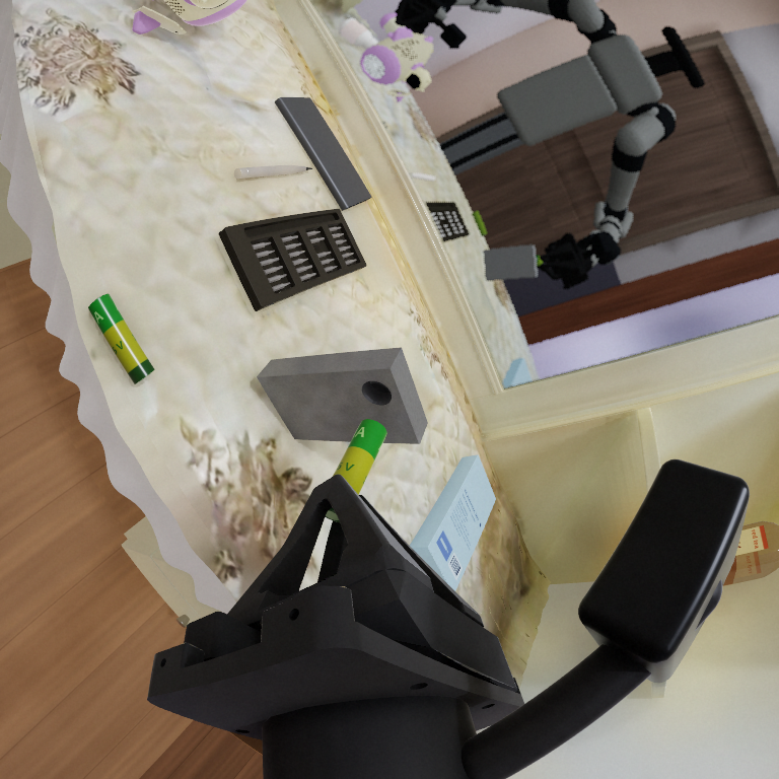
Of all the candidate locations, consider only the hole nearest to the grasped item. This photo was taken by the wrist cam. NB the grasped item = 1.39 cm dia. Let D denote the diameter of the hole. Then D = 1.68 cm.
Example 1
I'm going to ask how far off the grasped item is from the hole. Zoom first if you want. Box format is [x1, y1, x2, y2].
[290, 370, 470, 550]
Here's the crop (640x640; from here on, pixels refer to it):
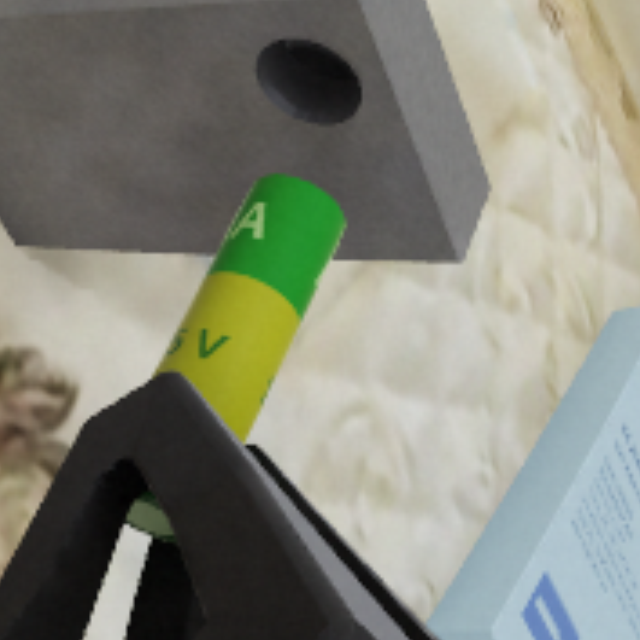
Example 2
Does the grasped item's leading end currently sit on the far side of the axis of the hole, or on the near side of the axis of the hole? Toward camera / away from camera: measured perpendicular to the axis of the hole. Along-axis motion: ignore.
Near side
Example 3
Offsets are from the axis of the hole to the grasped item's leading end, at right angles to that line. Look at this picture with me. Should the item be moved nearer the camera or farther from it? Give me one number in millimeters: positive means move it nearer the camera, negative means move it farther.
-2.5 mm
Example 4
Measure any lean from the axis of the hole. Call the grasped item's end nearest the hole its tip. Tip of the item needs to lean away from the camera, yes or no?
Yes
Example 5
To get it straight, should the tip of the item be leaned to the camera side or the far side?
Lean it 5° to the far side.
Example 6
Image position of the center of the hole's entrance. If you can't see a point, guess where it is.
(308, 82)
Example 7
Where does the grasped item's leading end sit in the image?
(301, 201)
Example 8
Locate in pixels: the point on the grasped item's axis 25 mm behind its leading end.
(229, 347)
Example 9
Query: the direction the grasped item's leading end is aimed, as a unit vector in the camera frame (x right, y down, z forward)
[0.35, -0.69, 0.64]
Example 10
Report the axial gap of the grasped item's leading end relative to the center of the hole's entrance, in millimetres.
22.6
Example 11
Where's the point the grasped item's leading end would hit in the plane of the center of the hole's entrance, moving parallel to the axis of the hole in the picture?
(354, 93)
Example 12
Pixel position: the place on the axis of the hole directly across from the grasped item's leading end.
(251, 189)
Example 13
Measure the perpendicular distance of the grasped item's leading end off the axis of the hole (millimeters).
7.3
